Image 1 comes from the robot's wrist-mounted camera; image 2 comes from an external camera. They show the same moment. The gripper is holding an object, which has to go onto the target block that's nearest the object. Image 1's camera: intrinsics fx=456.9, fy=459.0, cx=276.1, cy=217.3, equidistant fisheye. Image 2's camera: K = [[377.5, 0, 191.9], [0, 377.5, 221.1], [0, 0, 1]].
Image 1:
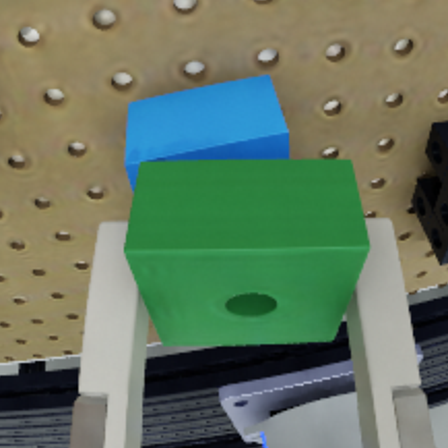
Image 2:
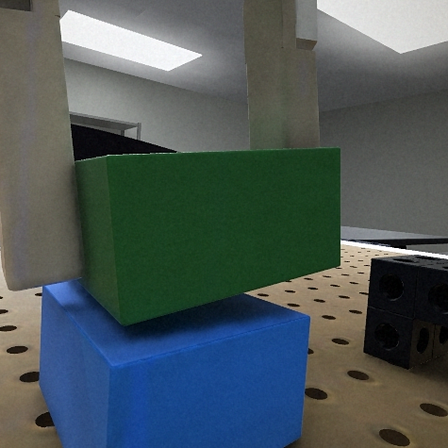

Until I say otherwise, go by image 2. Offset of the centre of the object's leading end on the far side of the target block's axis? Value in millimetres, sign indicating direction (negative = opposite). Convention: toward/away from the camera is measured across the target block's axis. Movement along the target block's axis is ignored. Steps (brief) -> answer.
Image 2: leading end at (188, 265), target block at (160, 299)
Image 1: leading end at (246, 223), target block at (214, 214)
Let g be the gap along the axis, d the offset away from image 2's camera, and s the offset to the right in image 2
s ≈ 7.1 mm
In image 2 it looks 10.1 mm out along the axis: 0.96 g + 0.26 d - 0.01 s = 10.1
In image 1 it looks 4.7 mm out along the axis: 0.77 g - 0.55 d + 0.32 s = 4.7
Solving: g = 8.5 mm, d = 7.6 mm
Answer: +7.6
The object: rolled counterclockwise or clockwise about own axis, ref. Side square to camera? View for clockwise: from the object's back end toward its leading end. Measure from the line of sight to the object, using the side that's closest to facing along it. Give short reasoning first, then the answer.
Across its leading end, its midline runs from (81, 286) to (268, 248)
Square to the camera, that would run from (82, 271) to (292, 258)
So it's rolled about 28° counterclockwise
Answer: counterclockwise
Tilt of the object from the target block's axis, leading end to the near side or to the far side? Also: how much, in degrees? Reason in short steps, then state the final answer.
If it were straight, the object would be seen about 80° from end-on
It's seen about 75° from end-on
Its back end leans 80 - 75 = 5° to the near side, so its leading end points to the far side
Answer: far side, 5°
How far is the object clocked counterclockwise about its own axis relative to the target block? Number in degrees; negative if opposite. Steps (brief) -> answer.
Across its leading end, its midline runs from (81, 286) to (268, 248)
Matched to the target block, that would run from (85, 289) to (262, 247)
So it's rolled about 5° clockwise
Answer: -5
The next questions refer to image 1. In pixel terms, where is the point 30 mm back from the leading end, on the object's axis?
(247, 304)
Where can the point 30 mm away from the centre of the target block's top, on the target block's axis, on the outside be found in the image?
(226, 288)
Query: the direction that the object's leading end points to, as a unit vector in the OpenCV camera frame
[-0.05, -0.79, 0.61]
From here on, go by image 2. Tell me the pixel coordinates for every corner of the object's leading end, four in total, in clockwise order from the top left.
(58, 263), (217, 236), (346, 266), (122, 327)
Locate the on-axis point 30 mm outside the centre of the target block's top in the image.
(166, 188)
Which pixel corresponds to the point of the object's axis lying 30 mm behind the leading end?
(181, 160)
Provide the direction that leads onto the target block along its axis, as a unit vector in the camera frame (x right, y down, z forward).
[-0.06, 1.00, 0.06]
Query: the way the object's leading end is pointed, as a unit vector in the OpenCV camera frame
[0.06, 0.99, 0.14]
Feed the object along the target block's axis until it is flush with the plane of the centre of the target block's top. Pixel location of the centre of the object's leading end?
(186, 293)
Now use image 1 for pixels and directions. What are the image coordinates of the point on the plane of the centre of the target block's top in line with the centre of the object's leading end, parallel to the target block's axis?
(242, 204)
